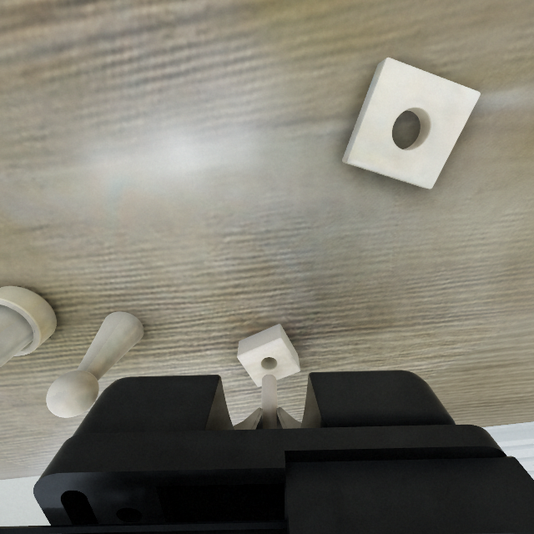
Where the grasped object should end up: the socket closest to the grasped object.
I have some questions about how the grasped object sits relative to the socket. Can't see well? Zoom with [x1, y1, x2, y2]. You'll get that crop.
[220, 320, 320, 420]
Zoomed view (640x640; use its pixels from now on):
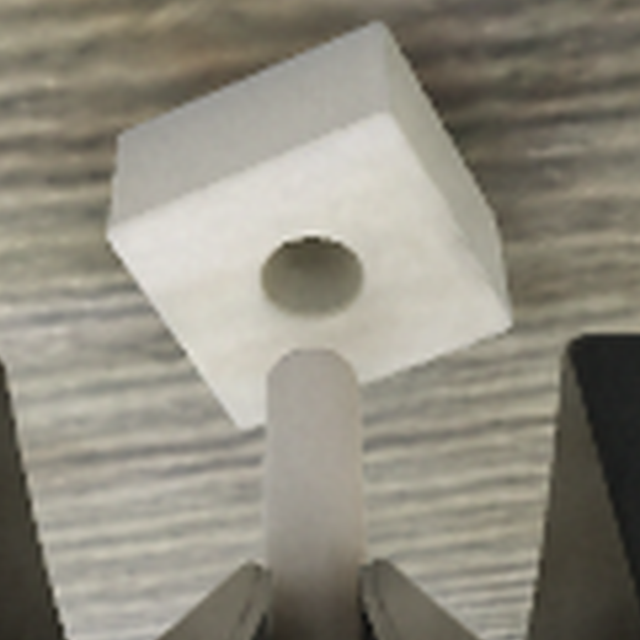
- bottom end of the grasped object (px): [312, 379]
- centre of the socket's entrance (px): [312, 281]
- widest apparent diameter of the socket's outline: 102 px
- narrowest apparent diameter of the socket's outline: 79 px
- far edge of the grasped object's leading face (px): [313, 414]
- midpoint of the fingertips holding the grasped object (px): [311, 608]
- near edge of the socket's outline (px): [311, 240]
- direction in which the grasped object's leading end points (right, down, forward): [0.00, -0.40, 0.92]
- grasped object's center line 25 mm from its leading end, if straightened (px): [319, 617]
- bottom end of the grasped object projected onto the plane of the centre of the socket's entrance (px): [310, 341]

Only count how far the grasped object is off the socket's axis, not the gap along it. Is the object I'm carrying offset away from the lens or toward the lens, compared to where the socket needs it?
It's offset away from the lens.

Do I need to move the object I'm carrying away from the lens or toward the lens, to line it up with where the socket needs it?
I need to move it toward the lens.

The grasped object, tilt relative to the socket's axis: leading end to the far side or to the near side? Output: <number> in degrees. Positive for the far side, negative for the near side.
-0.3

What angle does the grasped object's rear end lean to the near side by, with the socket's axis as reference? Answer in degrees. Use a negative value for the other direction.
-0.3
